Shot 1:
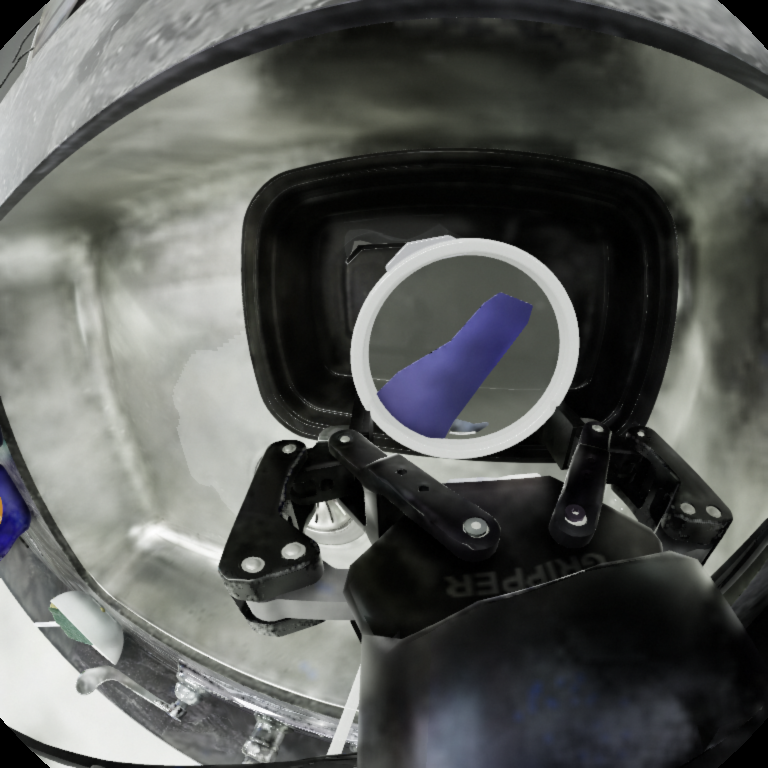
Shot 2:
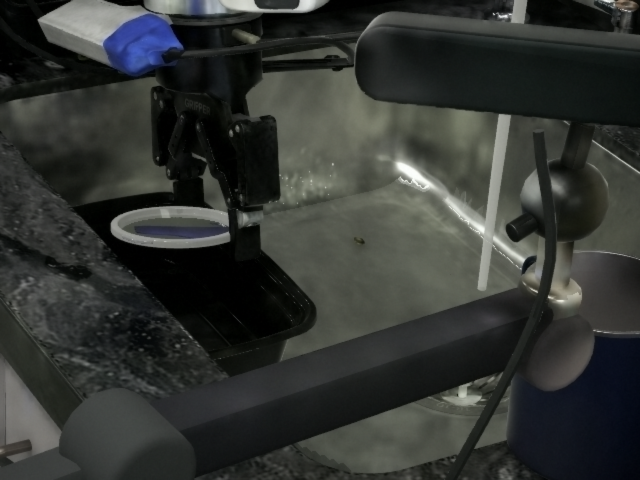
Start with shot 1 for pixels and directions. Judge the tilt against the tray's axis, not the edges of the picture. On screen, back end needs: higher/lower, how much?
Higher, 4°
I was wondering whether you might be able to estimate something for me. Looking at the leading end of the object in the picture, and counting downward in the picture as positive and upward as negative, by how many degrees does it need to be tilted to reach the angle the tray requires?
+4°
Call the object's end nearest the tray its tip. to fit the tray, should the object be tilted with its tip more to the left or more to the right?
right
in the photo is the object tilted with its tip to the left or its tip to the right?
left
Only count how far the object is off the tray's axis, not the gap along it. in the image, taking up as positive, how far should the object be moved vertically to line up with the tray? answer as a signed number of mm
+14 mm
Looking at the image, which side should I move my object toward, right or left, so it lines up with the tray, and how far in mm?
Left, 5 mm
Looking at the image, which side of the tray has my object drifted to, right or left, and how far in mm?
Right, 5 mm
